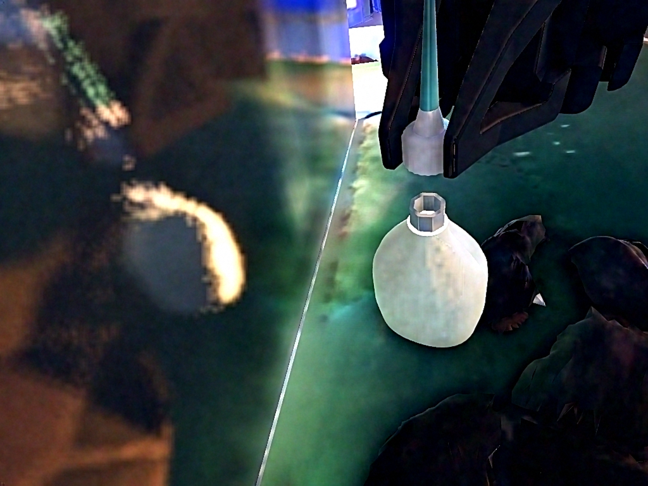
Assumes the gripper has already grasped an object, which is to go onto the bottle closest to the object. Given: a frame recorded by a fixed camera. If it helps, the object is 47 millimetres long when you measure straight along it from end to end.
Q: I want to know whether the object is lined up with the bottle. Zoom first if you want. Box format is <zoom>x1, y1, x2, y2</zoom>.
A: <zoom>280, 0, 560, 280</zoom>
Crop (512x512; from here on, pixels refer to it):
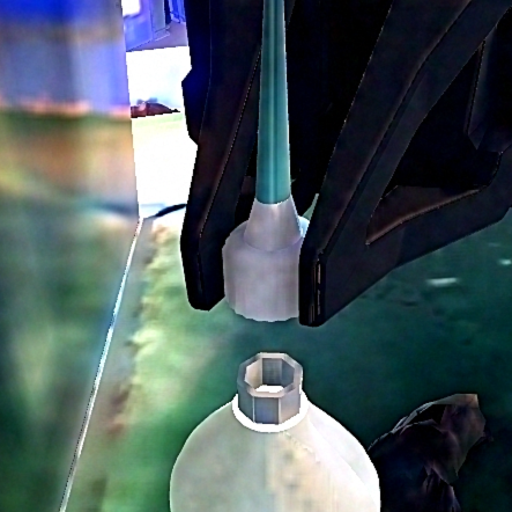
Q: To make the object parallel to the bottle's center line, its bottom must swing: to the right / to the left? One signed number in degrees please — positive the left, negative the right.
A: 0
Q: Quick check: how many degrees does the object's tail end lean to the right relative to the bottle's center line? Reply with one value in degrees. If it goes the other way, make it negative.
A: 0
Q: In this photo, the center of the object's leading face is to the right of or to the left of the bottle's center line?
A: Right
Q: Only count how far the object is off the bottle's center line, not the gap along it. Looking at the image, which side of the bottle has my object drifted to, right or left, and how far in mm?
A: Right, 0.7 mm
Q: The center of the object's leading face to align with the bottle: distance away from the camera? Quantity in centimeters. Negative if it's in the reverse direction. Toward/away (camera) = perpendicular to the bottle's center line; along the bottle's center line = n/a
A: -0.26
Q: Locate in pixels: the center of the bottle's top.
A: (269, 374)
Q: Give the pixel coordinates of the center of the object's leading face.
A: (272, 291)
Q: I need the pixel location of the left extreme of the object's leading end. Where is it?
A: (224, 294)
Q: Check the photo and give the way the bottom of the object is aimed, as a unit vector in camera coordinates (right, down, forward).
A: [0.20, 0.63, 0.75]
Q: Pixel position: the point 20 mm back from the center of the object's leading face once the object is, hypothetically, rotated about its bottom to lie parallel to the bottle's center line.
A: (272, 185)
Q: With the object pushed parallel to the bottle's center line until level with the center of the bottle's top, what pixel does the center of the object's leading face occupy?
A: (273, 364)
